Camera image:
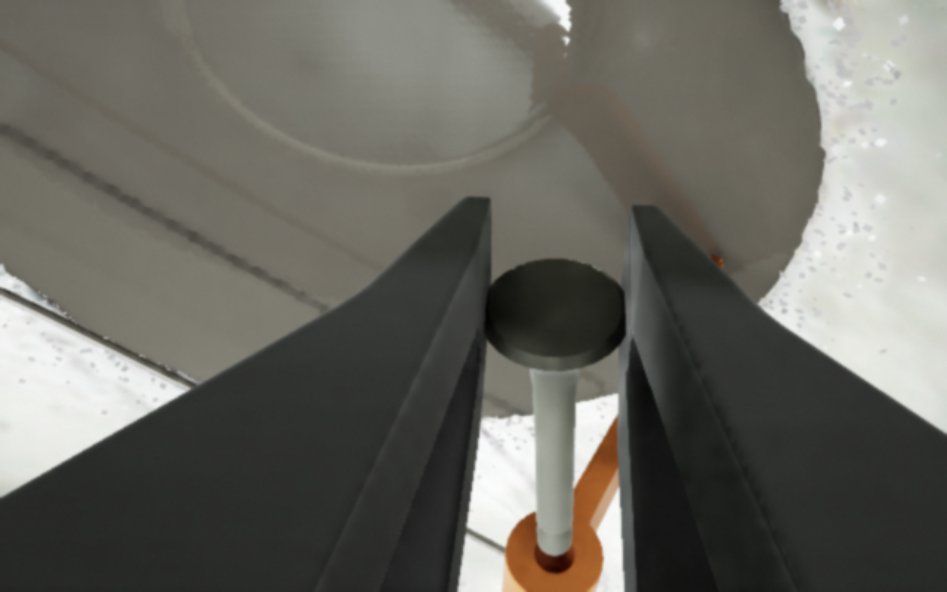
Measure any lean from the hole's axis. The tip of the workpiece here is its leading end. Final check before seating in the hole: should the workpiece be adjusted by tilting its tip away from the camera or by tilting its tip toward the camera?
It should be adjusted by tilting its tip 5° away from the camera.
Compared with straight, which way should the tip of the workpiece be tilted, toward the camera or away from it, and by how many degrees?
Away from the camera, 5°
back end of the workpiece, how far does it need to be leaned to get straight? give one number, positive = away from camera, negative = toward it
-5°
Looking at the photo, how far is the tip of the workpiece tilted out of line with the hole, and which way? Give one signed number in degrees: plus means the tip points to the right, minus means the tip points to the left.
5°
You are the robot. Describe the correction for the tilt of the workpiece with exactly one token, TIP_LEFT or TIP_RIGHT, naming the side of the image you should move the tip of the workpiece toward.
TIP_LEFT
